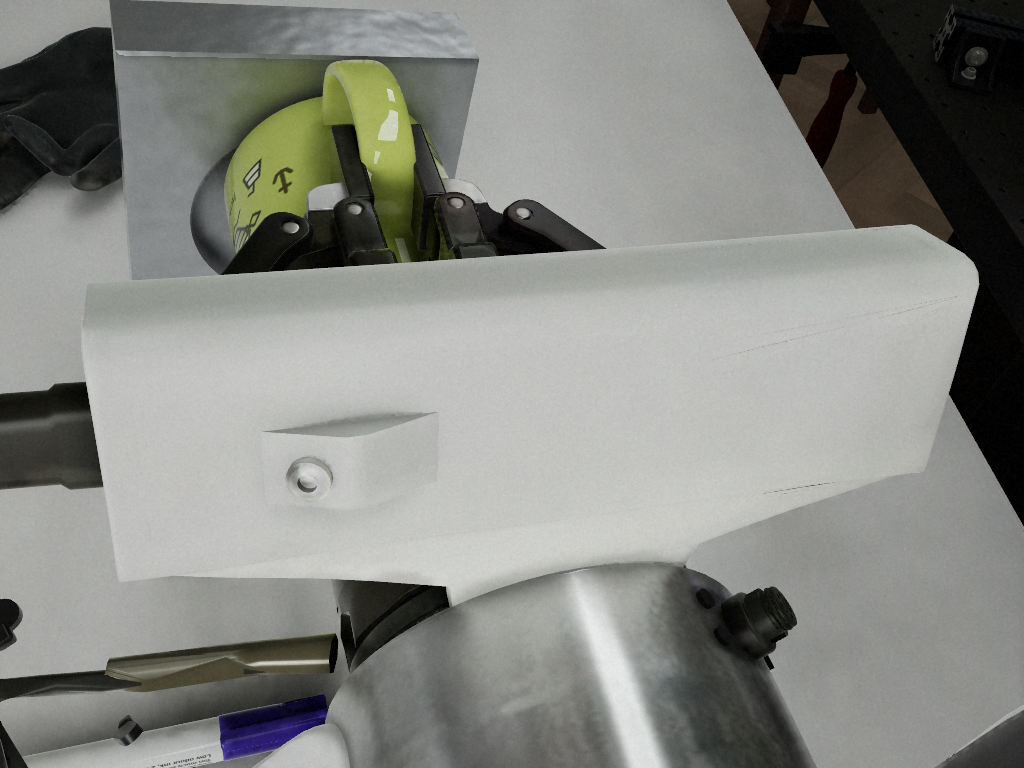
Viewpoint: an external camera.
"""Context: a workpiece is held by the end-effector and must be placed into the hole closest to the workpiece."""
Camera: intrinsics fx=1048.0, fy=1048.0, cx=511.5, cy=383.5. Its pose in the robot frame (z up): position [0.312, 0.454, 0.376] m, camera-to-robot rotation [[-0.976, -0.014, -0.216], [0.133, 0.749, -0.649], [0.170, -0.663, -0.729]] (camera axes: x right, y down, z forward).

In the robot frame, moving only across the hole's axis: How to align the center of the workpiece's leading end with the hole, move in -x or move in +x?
+x
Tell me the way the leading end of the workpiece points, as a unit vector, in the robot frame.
[0.16, -0.99, 0.00]
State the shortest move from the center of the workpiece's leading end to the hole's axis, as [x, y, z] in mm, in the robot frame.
[11.8, 2.0, -16.1]
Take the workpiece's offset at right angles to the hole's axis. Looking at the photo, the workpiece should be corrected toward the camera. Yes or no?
No
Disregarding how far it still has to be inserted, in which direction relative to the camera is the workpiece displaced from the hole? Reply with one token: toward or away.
toward
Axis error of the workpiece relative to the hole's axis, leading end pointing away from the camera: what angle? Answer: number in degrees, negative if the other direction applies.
0.4
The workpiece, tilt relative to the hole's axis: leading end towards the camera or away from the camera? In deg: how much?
away, 0.4°
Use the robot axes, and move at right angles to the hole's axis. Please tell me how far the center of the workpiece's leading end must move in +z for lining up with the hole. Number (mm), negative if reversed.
-16.1
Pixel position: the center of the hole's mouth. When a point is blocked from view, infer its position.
(301, 217)
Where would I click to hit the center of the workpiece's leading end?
(334, 187)
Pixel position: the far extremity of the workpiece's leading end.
(355, 264)
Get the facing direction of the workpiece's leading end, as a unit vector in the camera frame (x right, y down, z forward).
[-0.29, -0.74, 0.61]
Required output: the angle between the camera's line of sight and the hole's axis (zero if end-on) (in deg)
40.9°
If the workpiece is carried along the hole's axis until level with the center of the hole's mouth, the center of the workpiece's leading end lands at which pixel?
(333, 183)
